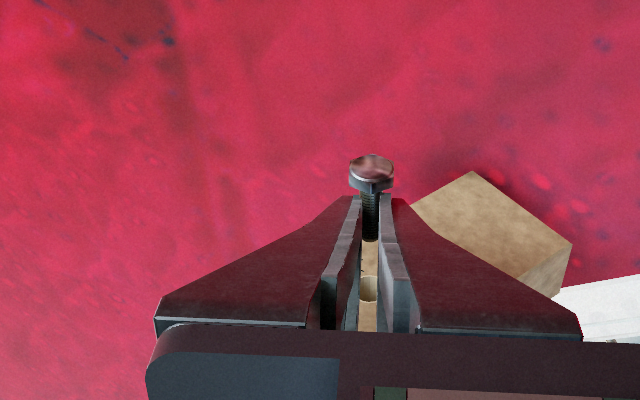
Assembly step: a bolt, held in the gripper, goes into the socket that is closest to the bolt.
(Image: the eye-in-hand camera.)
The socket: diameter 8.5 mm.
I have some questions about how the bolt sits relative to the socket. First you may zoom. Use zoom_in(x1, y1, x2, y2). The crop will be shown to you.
zoom_in(260, 130, 470, 340)
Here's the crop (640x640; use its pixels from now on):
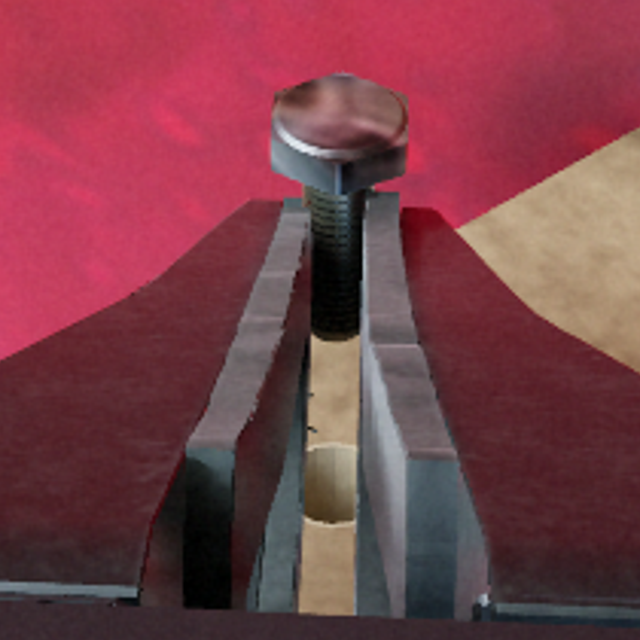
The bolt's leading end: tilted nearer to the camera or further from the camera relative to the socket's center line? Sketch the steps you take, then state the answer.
If it were straight, the bolt would be seen about 44° from end-on
It's seen about 48° from end-on
Its rear end leans 48 - 44 = 4° further from the camera, so its leading end points nearer to the camera
=> Nearer
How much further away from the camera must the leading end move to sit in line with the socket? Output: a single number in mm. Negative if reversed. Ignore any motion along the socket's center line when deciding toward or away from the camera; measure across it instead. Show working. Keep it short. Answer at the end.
Leading end at [335, 324], socket at [332, 484]
Gap along the axis ≈ 22.1 mm
Pushed straight in, it lands at [334, 507]
Its miss has a component of 23.4 px nearer to the camera
Scale that way ≈ 9.27 px/mm
Offset = 23.4 / 9.27 = 2.5 mm
=> 2.5
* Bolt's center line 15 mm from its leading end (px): [338, 170]
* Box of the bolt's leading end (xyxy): [301, 301, 369, 347]
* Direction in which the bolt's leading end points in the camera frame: [0.02, 0.78, 0.63]
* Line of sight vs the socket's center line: 40°
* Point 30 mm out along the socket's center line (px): [334, 227]
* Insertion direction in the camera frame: [0.04, 0.72, 0.69]
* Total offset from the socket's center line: 2.5 mm
